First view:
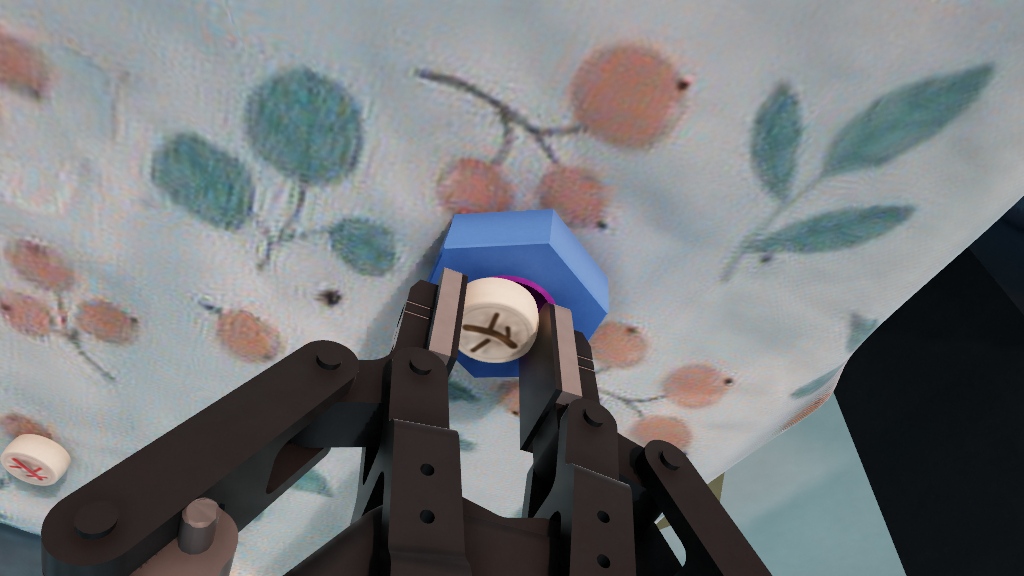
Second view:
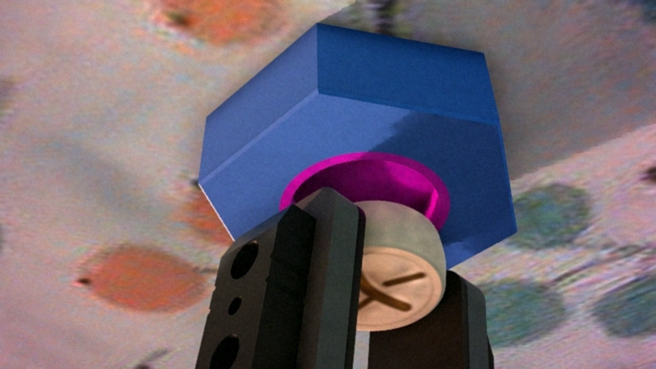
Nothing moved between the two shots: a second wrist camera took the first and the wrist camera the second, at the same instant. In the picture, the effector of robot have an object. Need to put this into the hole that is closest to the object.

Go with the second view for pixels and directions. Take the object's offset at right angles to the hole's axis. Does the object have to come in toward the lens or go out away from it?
in

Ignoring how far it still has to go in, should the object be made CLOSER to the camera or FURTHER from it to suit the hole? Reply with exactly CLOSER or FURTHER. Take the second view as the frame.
CLOSER

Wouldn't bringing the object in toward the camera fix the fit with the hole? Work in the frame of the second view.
Yes

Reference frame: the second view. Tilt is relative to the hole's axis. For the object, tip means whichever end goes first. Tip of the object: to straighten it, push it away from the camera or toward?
Toward

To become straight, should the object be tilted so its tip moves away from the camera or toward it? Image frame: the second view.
It should be tilted so its tip moves toward the camera.

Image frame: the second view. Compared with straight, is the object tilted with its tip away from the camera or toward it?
It's tilted with its tip away from the camera.

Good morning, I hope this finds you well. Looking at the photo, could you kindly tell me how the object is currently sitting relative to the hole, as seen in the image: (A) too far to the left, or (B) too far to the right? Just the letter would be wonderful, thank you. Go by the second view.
B
